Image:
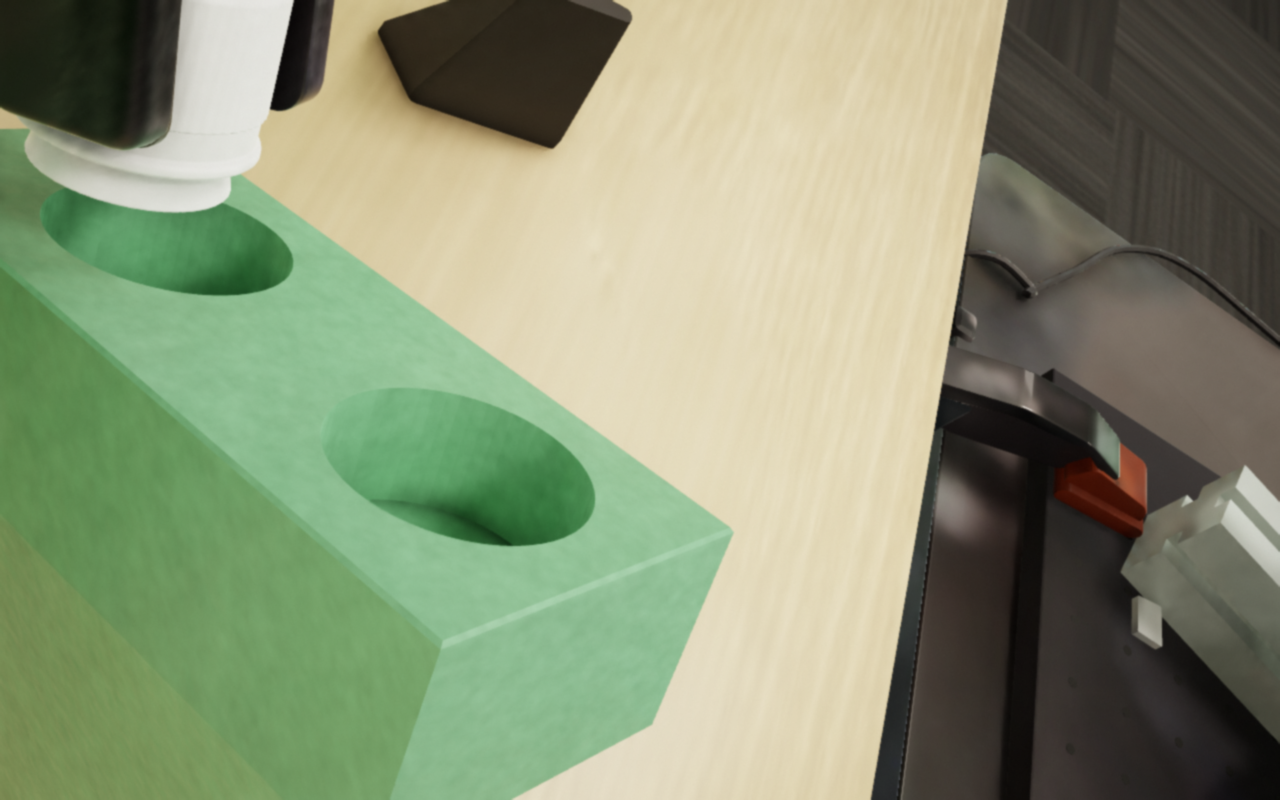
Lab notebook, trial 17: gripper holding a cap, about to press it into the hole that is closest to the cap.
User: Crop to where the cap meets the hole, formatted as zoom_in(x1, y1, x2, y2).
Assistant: zoom_in(0, 0, 440, 440)
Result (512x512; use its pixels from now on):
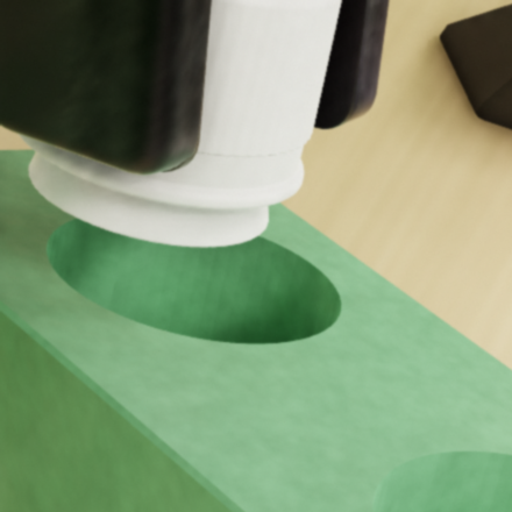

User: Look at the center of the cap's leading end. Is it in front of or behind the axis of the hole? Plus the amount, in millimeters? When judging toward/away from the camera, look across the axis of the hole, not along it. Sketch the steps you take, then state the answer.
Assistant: Leading end at (151, 195), hole at (198, 274)
Gap along the axis ≈ 11.3 mm
Pushed straight in, it lands at (132, 286)
Its miss has a component of 25.8 px toward the viewer
Scale that way ≈ 3.59 px/mm
Offset = 25.8 / 3.59 = 7.2 mm
Final answer: In front, 7.2 mm

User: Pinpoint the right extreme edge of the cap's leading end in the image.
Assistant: (268, 222)

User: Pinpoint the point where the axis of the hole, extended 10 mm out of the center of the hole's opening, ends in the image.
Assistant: (215, 197)

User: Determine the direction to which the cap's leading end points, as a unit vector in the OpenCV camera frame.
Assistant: [-0.32, 0.85, 0.42]

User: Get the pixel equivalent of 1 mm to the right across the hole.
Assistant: 8.9
